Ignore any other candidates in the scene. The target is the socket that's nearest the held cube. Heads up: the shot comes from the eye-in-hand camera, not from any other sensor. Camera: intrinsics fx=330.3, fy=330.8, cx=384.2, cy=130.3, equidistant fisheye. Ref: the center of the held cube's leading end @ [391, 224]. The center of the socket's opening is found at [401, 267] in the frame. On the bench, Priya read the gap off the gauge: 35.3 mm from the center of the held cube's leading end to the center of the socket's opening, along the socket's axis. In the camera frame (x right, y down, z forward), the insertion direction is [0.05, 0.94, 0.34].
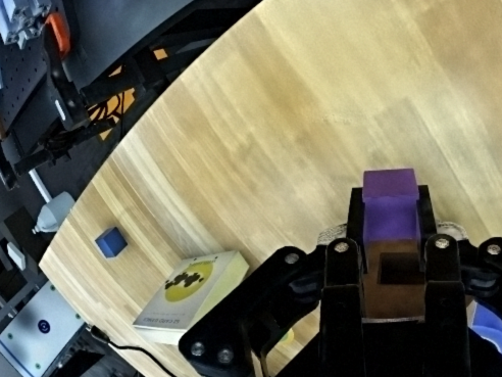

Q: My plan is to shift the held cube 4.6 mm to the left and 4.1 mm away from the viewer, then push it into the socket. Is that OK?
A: Not yet. That move goes the wrong way. Tilt the held cube's rear end 2° away from the viewer, pivoting on its leading end. Twist it 5° clockwise, as seen from its rear end. Move the held cube 4.6 mm to the right and 4.1 mm away from the viewer. Then push it straight in.
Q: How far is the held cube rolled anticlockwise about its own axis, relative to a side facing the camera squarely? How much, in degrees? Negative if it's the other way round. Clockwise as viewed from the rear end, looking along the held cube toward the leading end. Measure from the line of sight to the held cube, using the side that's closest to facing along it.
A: 1
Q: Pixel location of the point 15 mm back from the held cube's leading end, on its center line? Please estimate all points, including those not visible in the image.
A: [390, 200]
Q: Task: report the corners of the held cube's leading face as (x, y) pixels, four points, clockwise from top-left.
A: [367, 211], [414, 208], [419, 238], [366, 241]
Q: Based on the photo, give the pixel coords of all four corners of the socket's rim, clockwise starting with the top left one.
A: [380, 252], [425, 252], [426, 284], [376, 284]
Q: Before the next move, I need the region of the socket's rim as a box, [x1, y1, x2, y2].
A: [376, 252, 426, 284]
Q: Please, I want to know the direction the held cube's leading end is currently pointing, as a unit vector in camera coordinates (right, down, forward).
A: [0.05, 0.93, 0.37]
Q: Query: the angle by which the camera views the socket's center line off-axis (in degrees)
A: 46
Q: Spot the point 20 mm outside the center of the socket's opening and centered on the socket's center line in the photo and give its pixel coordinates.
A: [401, 241]
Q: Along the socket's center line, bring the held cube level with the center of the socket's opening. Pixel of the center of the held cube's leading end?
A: [394, 272]
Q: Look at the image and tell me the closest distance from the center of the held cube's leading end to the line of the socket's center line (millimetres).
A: 6.2
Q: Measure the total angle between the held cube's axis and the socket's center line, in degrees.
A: 2
